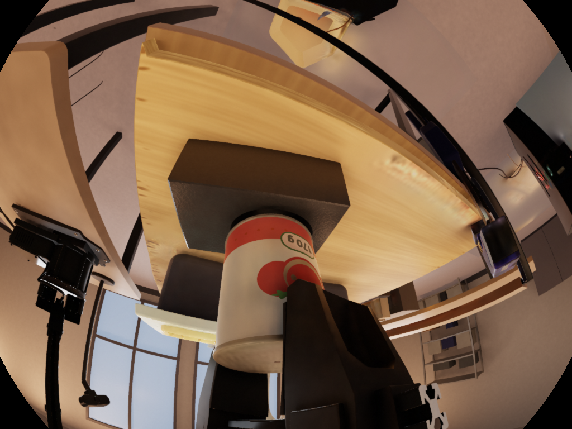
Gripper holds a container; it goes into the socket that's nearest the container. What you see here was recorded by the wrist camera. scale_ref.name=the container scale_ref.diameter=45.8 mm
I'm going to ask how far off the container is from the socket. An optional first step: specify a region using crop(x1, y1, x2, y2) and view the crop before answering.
crop(100, 130, 380, 410)
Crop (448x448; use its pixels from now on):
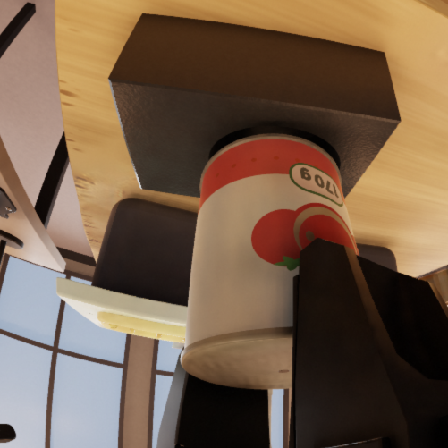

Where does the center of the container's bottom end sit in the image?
(270, 189)

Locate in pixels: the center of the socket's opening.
(274, 166)

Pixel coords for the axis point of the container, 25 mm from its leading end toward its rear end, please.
(274, 253)

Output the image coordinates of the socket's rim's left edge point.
(209, 163)

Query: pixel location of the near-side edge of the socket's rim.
(276, 126)

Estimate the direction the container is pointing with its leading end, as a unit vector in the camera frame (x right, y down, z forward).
[-0.09, -0.60, 0.80]

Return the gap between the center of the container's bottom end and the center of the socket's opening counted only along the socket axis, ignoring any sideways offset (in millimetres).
13

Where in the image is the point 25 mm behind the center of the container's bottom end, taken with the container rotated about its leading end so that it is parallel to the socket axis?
(267, 263)

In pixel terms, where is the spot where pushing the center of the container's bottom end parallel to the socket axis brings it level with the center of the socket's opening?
(272, 155)

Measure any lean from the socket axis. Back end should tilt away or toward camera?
away

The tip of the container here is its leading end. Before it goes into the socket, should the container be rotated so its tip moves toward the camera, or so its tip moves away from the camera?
It should be rotated so its tip moves toward the camera.

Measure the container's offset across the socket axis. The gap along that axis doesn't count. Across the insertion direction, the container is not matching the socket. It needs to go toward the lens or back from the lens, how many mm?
Back from the lens, 7 mm.

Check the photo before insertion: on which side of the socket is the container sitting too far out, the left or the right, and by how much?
The left, 1 mm

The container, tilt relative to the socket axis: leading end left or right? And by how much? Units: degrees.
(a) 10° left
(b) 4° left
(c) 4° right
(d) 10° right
b

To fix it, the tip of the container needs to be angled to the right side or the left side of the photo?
It needs to be angled to the right side.

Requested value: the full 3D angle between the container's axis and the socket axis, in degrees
17
